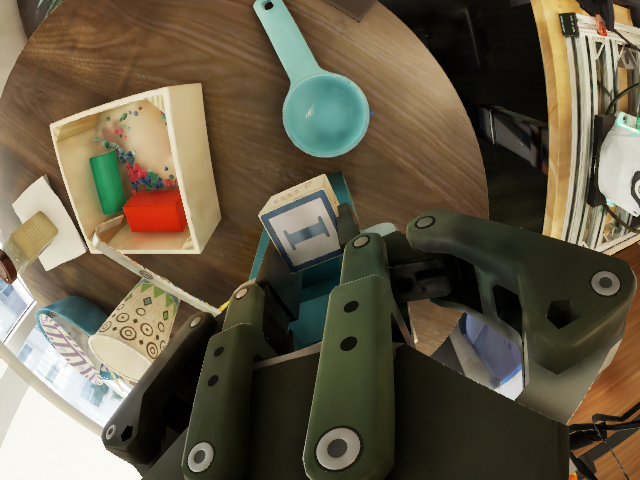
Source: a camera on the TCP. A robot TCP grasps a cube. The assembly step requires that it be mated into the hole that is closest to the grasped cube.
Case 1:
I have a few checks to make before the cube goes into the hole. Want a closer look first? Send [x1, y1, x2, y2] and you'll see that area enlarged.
[230, 160, 400, 330]
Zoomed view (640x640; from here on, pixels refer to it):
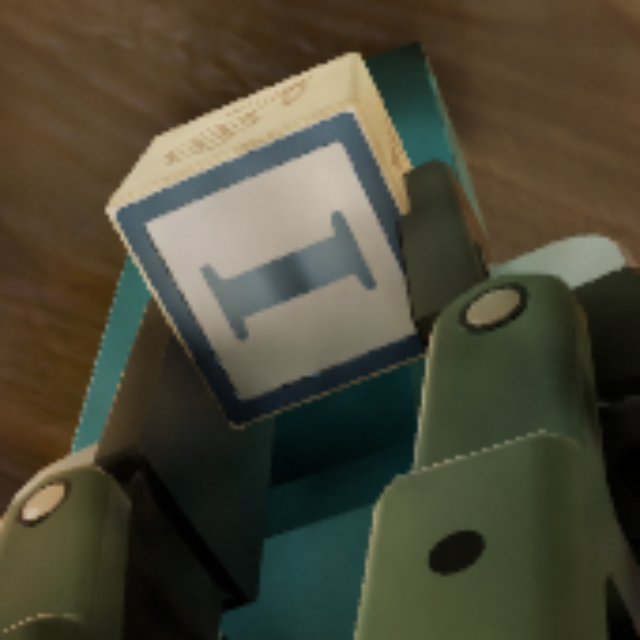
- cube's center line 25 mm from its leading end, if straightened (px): (267, 161)
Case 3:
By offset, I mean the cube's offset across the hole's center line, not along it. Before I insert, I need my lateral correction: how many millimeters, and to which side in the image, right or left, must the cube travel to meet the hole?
11 mm, left
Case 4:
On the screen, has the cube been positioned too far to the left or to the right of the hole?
It has been positioned too far to the right.
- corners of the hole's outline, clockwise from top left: (210, 402), (405, 337), (425, 493), (191, 561)
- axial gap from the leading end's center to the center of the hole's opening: 13 mm
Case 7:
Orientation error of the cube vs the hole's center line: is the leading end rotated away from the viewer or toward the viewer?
toward
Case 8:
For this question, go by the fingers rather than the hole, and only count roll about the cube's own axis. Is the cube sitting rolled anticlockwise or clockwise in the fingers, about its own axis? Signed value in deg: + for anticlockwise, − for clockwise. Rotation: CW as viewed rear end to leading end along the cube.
1
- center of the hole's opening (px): (305, 443)
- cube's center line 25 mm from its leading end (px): (264, 151)
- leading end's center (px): (349, 335)
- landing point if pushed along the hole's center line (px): (386, 414)
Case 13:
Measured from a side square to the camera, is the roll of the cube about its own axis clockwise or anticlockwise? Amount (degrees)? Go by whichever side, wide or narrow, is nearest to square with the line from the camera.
clockwise, 11°
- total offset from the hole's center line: 11 mm
